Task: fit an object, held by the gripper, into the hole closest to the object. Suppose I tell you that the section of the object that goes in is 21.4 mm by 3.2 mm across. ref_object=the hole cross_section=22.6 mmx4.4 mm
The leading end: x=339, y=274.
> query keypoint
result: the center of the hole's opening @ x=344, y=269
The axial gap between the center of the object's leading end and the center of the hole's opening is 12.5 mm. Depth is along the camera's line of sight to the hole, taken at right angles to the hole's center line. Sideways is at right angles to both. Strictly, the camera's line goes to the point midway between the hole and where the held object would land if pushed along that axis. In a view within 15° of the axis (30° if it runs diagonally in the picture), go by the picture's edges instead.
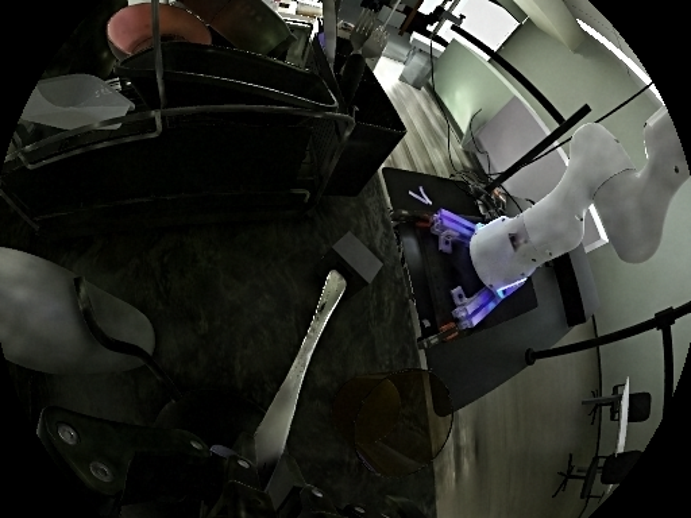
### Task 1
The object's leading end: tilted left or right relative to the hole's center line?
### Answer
left
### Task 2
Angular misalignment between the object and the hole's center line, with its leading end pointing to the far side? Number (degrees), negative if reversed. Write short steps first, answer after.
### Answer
If it were straight, the object would be seen about 48° from end-on
It's seen about 37° from end-on
Its tail end leans 48 - 37 = 11° to the near side, so its leading end points to the far side
Answer: 11
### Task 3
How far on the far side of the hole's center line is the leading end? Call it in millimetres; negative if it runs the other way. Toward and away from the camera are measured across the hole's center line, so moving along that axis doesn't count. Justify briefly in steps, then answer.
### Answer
Leading end at x=339, y=274, hole at x=344, y=269
Gap along the axis ≈ 12.5 mm
Pushed straight in, it lands at x=345, y=267
Its miss has a component of 2.2 px to the near side
Scale that way ≈ 0.69 px/mm
Offset = 2.2 / 0.69 = 3.2 mm
Answer: -3.2
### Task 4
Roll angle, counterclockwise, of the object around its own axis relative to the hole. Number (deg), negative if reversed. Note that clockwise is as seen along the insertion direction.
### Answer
-7
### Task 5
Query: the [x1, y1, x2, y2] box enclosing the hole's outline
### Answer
[336, 261, 353, 277]
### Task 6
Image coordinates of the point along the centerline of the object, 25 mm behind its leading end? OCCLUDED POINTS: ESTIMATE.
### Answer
x=333, y=290
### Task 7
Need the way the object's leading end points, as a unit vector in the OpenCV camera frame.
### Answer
[0.22, -0.50, 0.84]
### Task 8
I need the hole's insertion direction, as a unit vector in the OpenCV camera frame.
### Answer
[0.47, -0.51, 0.72]
